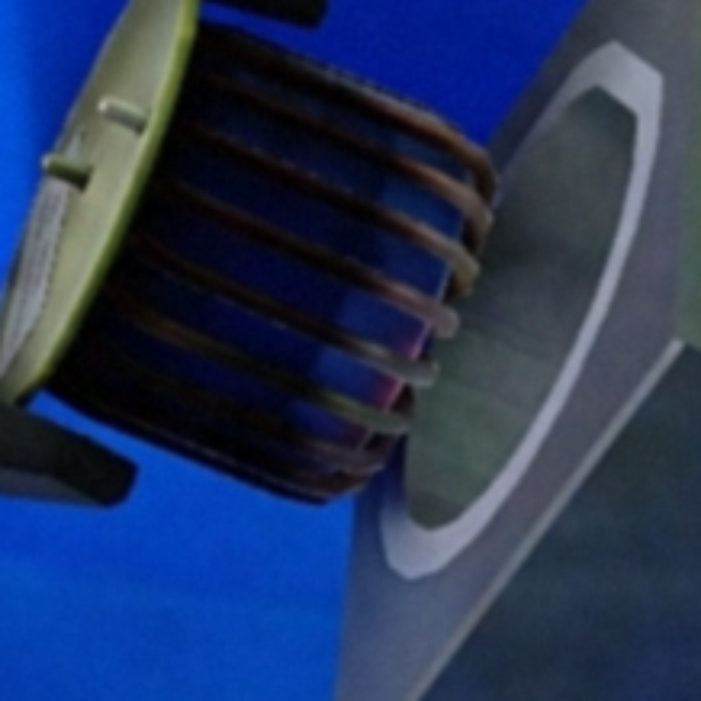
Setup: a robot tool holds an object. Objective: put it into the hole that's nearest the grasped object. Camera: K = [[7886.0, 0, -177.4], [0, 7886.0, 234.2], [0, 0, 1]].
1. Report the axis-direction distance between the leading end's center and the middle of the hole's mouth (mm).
2.1
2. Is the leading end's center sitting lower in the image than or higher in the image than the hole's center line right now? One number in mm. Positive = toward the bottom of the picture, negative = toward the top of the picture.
4.1
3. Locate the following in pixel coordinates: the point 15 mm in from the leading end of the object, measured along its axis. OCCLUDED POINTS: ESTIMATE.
(232, 243)
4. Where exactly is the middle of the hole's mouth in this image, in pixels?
(518, 300)
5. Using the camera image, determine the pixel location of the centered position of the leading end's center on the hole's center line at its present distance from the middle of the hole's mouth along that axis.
(491, 288)
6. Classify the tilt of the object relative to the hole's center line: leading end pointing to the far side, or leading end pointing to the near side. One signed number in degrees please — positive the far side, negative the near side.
-3
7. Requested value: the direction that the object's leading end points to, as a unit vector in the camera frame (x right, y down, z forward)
[0.92, 0.38, 0.14]
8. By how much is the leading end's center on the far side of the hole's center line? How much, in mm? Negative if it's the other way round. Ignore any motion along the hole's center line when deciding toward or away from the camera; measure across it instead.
12.8
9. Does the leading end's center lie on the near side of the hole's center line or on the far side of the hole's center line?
far side
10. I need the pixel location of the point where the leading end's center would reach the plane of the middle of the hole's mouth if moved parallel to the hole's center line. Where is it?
(450, 334)
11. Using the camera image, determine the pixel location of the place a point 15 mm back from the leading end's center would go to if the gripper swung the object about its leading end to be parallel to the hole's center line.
(235, 241)
